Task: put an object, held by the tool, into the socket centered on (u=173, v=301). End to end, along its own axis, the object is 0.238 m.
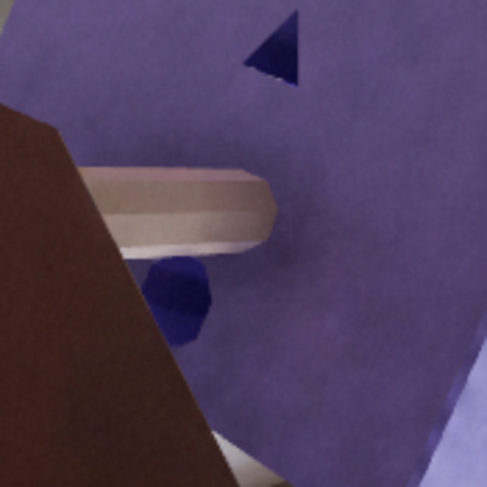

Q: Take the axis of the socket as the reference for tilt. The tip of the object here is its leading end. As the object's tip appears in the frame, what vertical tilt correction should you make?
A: Tip tilted down
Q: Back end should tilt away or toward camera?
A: away
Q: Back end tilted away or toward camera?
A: toward
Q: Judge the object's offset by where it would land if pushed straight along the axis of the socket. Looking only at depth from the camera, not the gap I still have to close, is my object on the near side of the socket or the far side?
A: It's on the near side.
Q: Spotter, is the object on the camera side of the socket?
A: Yes
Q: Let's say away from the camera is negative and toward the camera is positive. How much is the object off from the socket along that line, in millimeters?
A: +8.0 mm
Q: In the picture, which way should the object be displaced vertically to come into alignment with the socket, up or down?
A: Down
